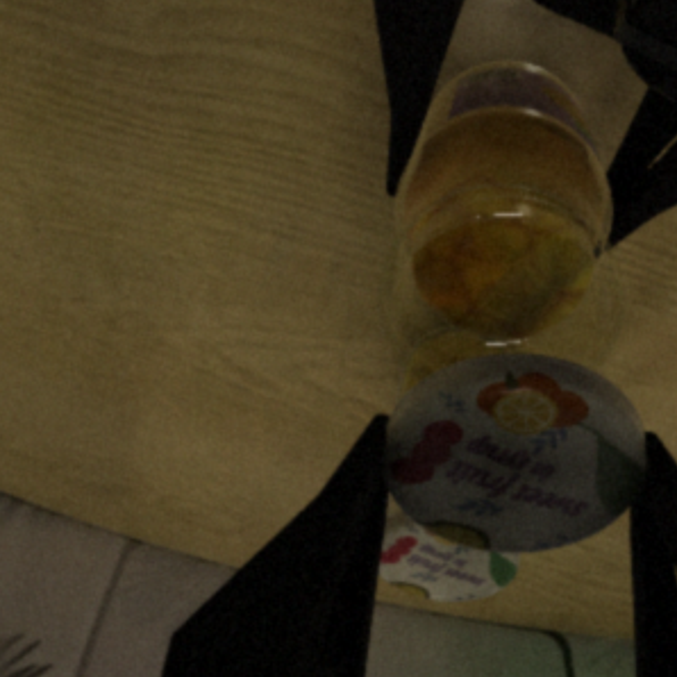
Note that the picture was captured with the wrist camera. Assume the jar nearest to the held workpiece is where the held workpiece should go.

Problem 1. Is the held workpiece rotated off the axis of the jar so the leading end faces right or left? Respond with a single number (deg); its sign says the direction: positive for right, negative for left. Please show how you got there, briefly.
Leading end at (514, 453)
10 mm back along its center line: (514, 487)
If it were straight, that would be at (514, 487)
The difference has a component of 0.1 px left
At about 4.61 px/mm, that's 0.1 / 4.61 = 0.0 mm
Its tail end leans asin(0.0 / 10) = 0° that way
Answer: 0
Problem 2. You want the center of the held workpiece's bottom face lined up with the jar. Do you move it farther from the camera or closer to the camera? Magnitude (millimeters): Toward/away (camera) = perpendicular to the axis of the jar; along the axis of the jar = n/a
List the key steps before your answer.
Leading end at (514, 453), jar at (501, 321)
Gap along the axis ≈ 13.9 mm
Pushed straight on, it lands at (514, 412)
Its miss has a component of 90.5 px farther from the camera
Scale that way ≈ 3.36 px/mm
Offset = 90.5 / 3.36 = 26.9 mm
Answer: closer, 26.9 mm
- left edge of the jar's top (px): (378, 321)
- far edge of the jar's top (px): (501, 412)
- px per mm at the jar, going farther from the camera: 3.8
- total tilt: 1°
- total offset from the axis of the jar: 27.1 mm
